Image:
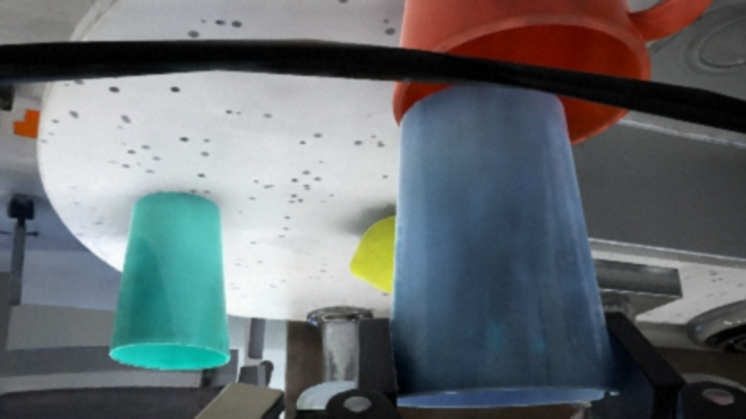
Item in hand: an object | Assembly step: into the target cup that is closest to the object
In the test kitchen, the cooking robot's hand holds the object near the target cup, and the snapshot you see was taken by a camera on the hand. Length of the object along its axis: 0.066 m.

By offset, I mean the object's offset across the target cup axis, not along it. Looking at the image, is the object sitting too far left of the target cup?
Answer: Yes
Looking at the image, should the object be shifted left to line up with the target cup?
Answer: No
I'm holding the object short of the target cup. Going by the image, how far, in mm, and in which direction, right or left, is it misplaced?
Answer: 9.0 mm, left
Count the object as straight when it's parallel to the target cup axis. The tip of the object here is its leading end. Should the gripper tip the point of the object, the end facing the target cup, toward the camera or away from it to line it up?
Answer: Away from it
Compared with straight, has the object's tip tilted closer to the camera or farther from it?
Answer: Closer to the camera.
